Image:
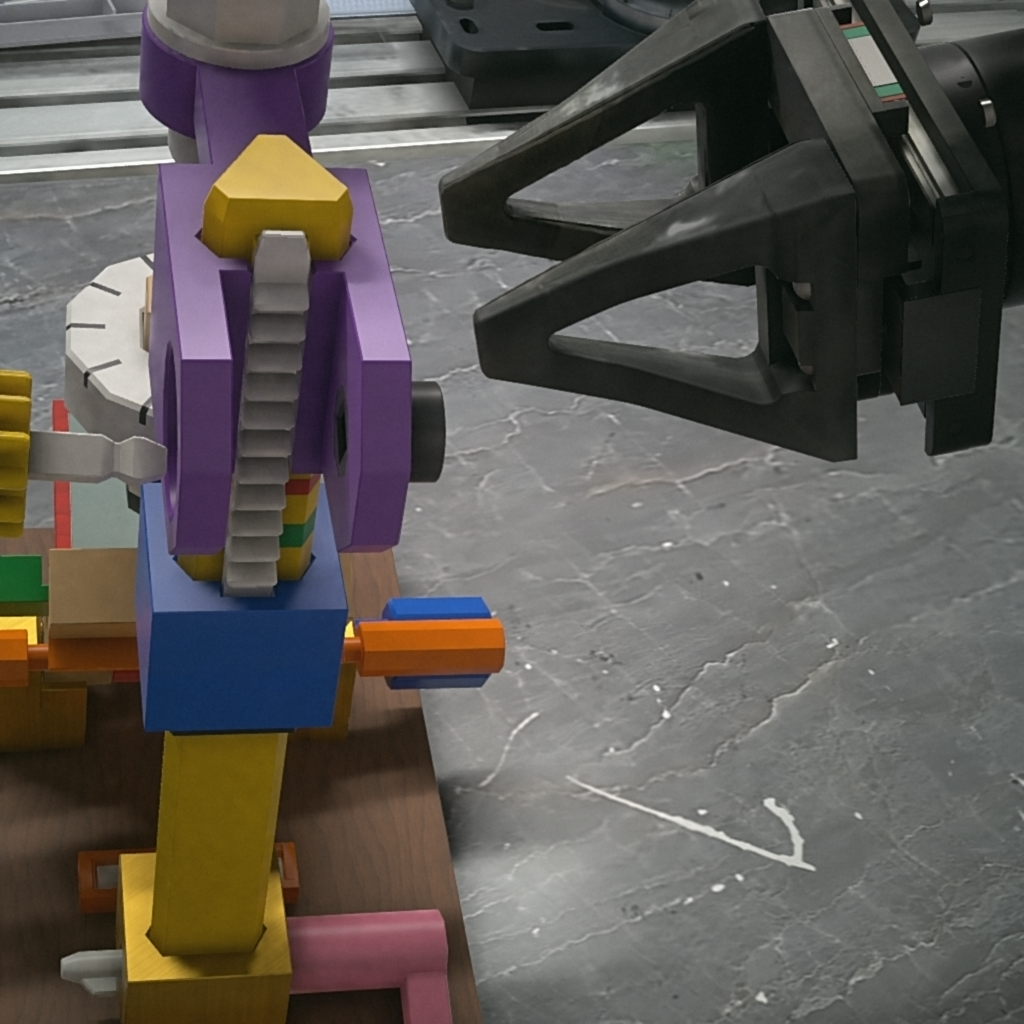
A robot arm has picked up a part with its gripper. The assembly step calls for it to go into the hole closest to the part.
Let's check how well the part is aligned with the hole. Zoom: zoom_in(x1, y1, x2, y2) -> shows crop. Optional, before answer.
zoom_in(0, 250, 570, 820)
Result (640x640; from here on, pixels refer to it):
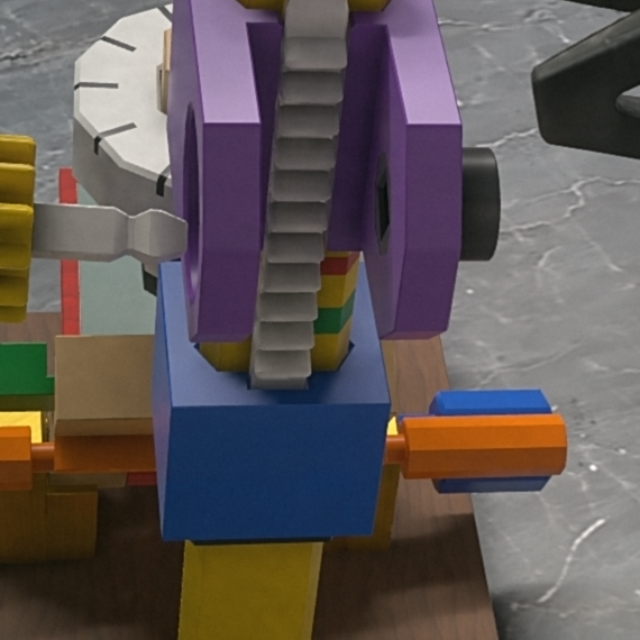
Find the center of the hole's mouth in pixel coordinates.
[383, 204]
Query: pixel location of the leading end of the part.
[186, 239]
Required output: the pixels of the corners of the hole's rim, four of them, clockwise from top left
[385, 170], [388, 220], [380, 237], [378, 187]
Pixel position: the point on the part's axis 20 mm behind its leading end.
[44, 230]
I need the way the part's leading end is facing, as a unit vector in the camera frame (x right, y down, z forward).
[0.97, 0.05, 0.24]
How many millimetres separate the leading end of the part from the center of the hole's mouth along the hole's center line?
28.8 mm
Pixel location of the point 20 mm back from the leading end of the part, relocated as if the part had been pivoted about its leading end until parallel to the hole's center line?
[44, 240]
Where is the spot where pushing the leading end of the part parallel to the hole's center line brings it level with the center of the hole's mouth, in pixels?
[383, 238]
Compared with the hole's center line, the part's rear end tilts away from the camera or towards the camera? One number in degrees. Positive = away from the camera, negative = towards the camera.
0
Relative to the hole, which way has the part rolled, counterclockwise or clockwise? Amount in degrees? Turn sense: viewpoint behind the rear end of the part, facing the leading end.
clockwise, 9°
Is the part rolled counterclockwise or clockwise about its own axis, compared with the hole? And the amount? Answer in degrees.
clockwise, 9°
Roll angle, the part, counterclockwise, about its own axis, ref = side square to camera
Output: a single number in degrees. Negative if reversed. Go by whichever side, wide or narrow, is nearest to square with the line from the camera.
10
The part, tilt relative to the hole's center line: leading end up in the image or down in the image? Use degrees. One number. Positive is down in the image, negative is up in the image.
4
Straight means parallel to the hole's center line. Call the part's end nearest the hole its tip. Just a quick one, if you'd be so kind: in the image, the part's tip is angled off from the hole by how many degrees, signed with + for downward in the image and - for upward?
+4°
